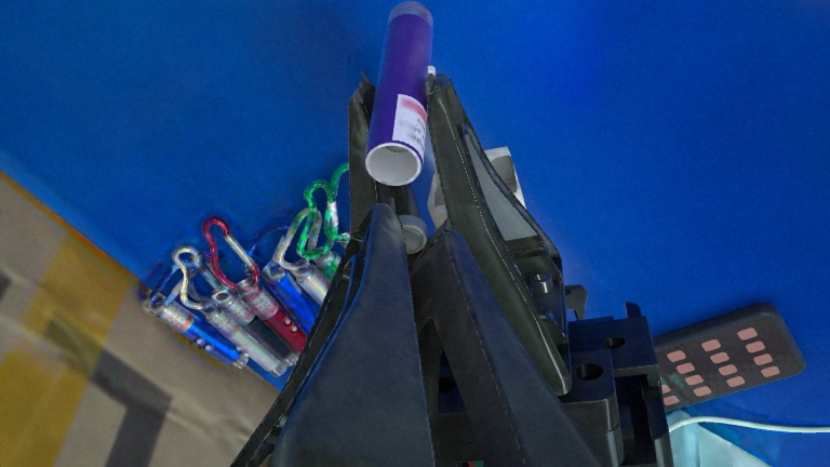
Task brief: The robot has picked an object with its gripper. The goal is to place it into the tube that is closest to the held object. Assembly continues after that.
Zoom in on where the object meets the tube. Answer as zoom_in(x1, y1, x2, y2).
zoom_in(330, 100, 500, 270)
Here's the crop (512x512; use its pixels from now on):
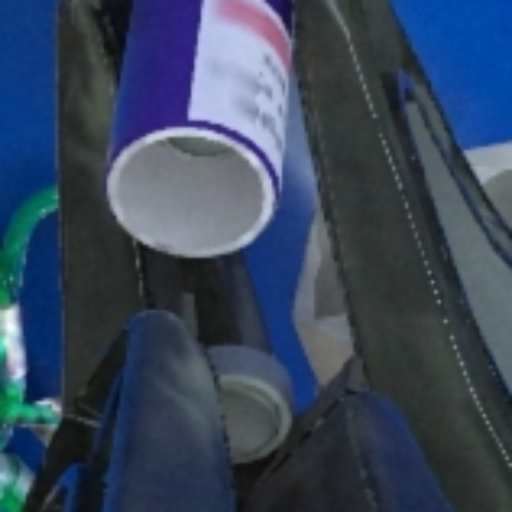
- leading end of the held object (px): [229, 390]
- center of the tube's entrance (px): [190, 193]
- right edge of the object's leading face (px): [293, 393]
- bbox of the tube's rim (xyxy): [117, 134, 264, 249]
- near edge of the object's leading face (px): [234, 341]
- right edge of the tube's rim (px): [265, 200]
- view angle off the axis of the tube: 40°
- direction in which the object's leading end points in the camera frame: [-0.01, -0.68, 0.74]
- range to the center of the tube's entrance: 16.4 cm
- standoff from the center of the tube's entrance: 16.7 mm
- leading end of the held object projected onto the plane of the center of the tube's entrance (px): [242, 229]
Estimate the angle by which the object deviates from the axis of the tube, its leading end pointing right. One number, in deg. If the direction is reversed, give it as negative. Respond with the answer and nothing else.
-3
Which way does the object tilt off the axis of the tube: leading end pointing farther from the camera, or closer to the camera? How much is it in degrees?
farther, 3°
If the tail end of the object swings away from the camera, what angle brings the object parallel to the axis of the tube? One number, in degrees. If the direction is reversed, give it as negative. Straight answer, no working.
3
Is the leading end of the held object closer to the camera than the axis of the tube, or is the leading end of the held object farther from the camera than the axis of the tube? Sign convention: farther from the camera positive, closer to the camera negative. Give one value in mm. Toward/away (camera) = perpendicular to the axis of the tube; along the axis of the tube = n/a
3.0
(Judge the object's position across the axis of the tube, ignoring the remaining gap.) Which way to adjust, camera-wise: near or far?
Near.
